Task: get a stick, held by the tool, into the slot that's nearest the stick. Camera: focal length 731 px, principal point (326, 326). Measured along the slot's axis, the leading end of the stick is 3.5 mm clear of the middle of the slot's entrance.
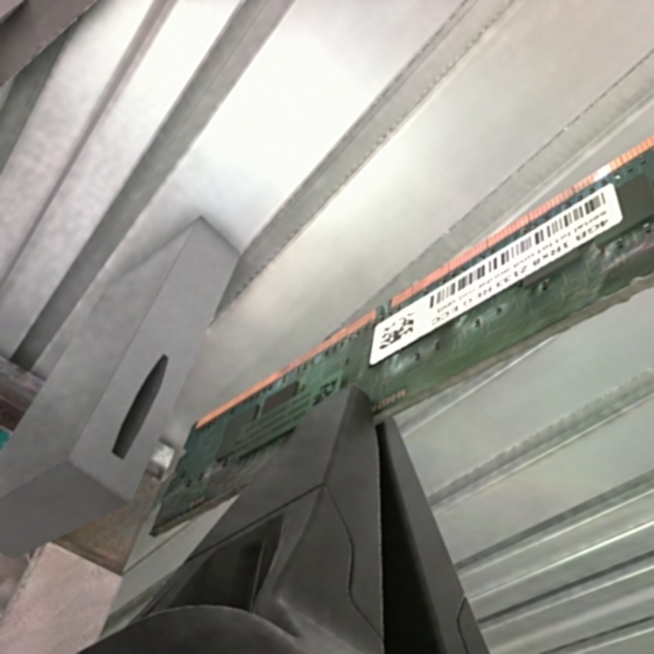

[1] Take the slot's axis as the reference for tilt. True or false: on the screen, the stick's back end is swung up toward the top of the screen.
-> True

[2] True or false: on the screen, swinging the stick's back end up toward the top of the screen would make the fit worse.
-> True

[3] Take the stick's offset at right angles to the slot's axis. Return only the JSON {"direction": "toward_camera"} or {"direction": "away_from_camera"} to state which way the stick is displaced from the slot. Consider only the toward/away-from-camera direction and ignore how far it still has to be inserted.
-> {"direction": "toward_camera"}

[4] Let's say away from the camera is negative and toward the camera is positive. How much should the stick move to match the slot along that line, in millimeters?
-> -6 mm

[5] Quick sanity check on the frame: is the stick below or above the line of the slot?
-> Below

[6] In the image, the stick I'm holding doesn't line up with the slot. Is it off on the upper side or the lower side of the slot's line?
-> lower

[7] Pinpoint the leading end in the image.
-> (174, 477)

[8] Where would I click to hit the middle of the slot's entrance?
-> (143, 402)

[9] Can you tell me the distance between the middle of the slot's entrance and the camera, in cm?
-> 17.7 cm

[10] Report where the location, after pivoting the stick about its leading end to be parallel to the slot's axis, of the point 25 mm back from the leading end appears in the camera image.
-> (249, 440)

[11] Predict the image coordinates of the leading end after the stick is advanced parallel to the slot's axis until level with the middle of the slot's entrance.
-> (164, 482)

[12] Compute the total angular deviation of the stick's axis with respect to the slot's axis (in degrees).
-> 3
